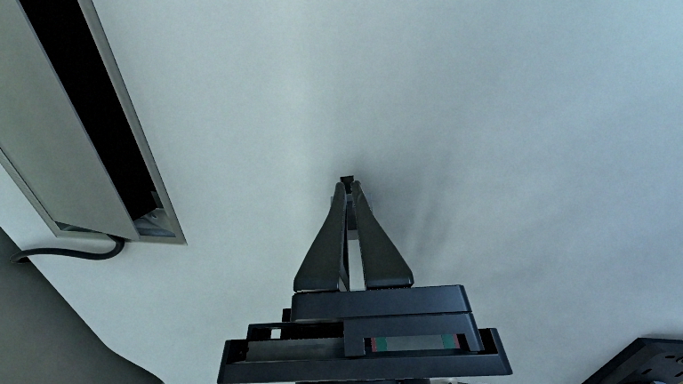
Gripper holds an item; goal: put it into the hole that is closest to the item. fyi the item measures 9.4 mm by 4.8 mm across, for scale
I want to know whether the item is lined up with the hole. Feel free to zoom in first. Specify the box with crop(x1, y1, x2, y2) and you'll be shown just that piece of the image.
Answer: crop(280, 150, 380, 250)
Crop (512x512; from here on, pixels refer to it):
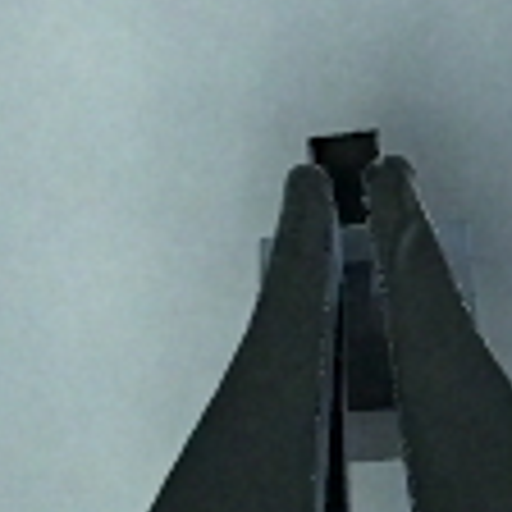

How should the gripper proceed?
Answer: Turn the item 2° clockwise, as seen from its rear end. Move the item 6 mm left and 3 mm toward the camera. Then guide it straight in.

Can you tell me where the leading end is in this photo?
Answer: [360, 236]

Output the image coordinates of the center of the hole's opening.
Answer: [332, 284]

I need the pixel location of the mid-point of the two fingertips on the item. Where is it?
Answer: [351, 182]

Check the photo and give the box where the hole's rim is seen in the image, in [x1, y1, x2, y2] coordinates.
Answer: [293, 260, 372, 307]

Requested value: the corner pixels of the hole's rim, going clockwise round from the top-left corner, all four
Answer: [293, 267], [369, 260], [372, 300], [294, 307]

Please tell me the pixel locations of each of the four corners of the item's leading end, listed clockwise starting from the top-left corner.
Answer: [327, 227], [391, 219], [395, 246], [329, 255]

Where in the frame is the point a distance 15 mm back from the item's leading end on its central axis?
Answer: [349, 175]

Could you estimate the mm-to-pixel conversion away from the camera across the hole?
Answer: 5.9

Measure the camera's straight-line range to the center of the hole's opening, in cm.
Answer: 16.4 cm

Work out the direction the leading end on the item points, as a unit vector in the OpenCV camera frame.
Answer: [0.13, 0.56, 0.82]

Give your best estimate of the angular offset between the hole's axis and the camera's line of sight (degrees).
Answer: 31

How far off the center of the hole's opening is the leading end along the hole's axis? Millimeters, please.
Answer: 6 mm

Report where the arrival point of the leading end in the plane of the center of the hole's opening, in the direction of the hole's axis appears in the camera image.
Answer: [364, 257]
